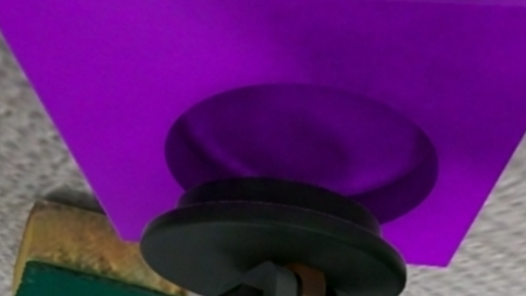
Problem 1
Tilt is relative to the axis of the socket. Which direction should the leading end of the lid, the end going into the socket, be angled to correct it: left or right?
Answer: left

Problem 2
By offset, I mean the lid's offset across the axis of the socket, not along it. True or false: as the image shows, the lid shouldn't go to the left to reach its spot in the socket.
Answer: True

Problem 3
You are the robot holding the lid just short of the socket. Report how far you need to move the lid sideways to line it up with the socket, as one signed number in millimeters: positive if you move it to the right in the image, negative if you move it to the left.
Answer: +4 mm

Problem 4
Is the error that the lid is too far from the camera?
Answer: Yes

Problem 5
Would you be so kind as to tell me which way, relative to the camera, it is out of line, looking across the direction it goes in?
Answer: Away from the camera

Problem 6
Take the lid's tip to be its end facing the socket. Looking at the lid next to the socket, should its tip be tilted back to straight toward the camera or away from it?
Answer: Its tip should be tilted back away from the camera.

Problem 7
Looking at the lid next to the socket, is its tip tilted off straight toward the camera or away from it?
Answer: Its tip is tilted off toward the camera.

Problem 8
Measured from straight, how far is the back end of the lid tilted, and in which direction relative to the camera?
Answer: 3°, away from the camera
